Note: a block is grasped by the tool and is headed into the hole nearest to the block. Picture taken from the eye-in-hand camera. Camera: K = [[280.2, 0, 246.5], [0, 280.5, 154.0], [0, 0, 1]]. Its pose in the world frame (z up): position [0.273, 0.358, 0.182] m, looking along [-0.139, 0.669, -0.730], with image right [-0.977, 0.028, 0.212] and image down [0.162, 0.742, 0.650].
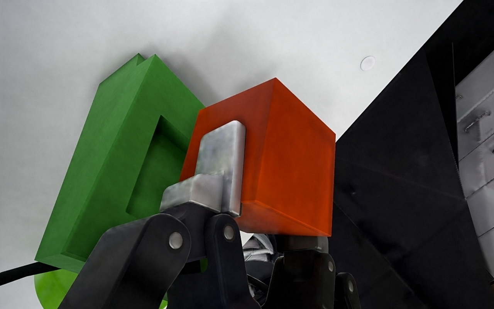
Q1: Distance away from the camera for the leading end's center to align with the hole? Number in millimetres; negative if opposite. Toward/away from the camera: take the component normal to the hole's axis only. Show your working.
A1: Leading end at x=223, y=173, hole at x=185, y=185
Gap along the axis ≈ 12.5 mm
Pushed straight in, it lands at x=205, y=179
Its miss has a component of 20.6 px away from the camera
Scale that way ≈ 1.19 px/mm
Offset = 20.6 / 1.19 = 17.3 mm
=> -17.3
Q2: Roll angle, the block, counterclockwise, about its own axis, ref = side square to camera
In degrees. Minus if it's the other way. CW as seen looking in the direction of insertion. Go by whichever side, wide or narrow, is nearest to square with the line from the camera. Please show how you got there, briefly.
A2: Across its leading end, its midline runs from x=213, y=221 to x=232, y=132
Square to the camera, that would run from x=232, y=221 to x=215, y=126
So it's rolled about 29° clockwise
=> -29
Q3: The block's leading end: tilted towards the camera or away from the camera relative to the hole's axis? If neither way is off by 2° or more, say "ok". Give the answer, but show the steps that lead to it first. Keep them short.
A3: If it were straight, the block would be seen about 58° from end-on
It's seen about 42° from end-on
Its tail end leans 58 - 42 = 16° towards the camera, so its leading end points away from the camera
=> Away
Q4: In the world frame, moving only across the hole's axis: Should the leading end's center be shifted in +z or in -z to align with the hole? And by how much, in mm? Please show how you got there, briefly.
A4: Move down in the image ≈ -0.3 mm, along [-0.14, 0.69, 0.71]
Move away from the camera ≈ -17.3 mm, along [-0.57, 0.53, -0.63]
z: -0.3 × 0.71 + -17.3 × -0.63 = 10.7 mm
=> +z, 10.7 mm
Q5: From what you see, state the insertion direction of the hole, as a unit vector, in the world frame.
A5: [0.81, 0.49, -0.31]
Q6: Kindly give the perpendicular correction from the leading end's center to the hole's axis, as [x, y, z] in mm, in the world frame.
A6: [9.9, -9.4, 10.7]
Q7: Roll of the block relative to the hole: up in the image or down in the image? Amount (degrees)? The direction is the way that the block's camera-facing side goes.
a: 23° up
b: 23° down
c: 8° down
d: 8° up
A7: c
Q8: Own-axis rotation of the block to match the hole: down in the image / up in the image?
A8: Up
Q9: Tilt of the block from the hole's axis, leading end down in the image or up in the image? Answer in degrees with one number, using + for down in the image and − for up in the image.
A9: -5
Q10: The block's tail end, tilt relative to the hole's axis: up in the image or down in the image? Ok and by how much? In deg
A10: Down, 5°
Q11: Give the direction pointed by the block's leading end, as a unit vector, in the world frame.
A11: [0.64, 0.55, -0.53]
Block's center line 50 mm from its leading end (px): x=303, y=159
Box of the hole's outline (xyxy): [124, 114, 222, 256]
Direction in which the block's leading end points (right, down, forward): [-0.72, 0.17, 0.67]
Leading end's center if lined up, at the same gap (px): x=205, y=179
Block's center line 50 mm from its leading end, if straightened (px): x=312, y=144
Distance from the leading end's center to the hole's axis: 17.3 mm
